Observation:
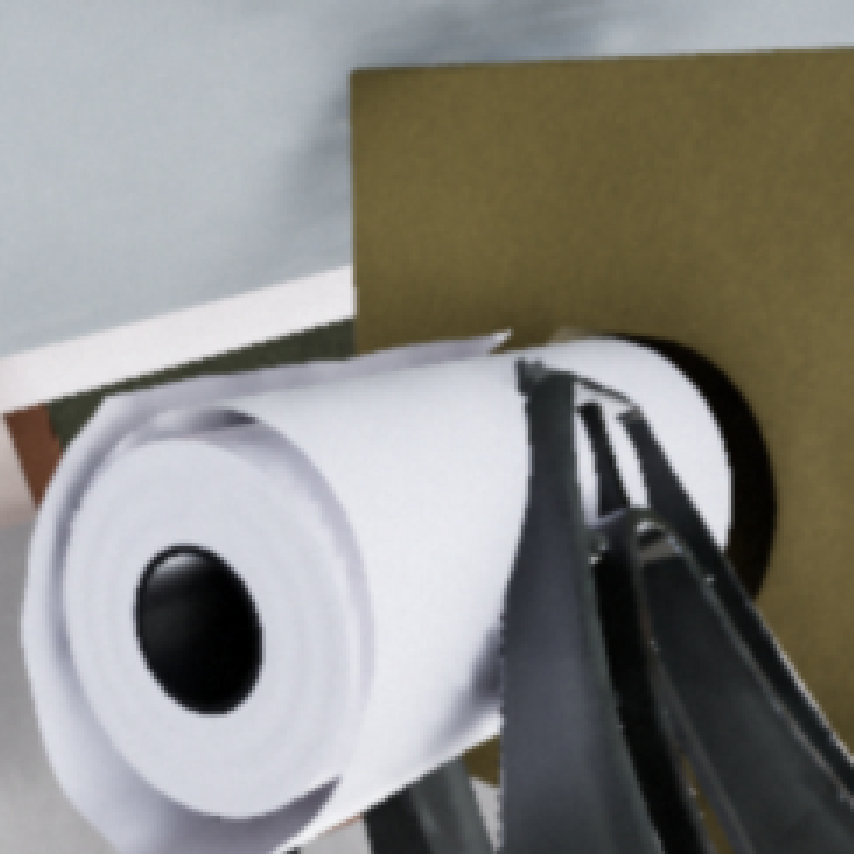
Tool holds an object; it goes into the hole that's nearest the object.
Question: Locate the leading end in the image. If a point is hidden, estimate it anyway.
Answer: (567, 506)

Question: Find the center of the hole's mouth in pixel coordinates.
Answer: (617, 511)

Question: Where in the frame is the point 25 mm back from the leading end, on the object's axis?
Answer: (432, 554)

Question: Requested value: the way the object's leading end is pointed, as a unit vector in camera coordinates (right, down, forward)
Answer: [0.55, -0.14, 0.82]

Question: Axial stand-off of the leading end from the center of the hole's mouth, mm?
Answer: 7 mm

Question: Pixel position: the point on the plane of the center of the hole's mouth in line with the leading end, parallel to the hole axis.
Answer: (609, 493)

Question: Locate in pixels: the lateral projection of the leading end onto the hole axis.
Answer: (576, 525)

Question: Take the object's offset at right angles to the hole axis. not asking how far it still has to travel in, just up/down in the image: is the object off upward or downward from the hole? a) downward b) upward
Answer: b

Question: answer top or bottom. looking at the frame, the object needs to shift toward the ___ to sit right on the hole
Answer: bottom

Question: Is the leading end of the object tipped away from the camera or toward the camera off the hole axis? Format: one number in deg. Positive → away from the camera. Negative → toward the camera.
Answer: 9.8

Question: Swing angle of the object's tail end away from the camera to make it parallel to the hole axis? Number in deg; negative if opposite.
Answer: 9.8

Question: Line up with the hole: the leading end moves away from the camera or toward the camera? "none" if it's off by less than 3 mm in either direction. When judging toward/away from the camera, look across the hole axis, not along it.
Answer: none

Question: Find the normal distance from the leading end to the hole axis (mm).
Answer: 2 mm
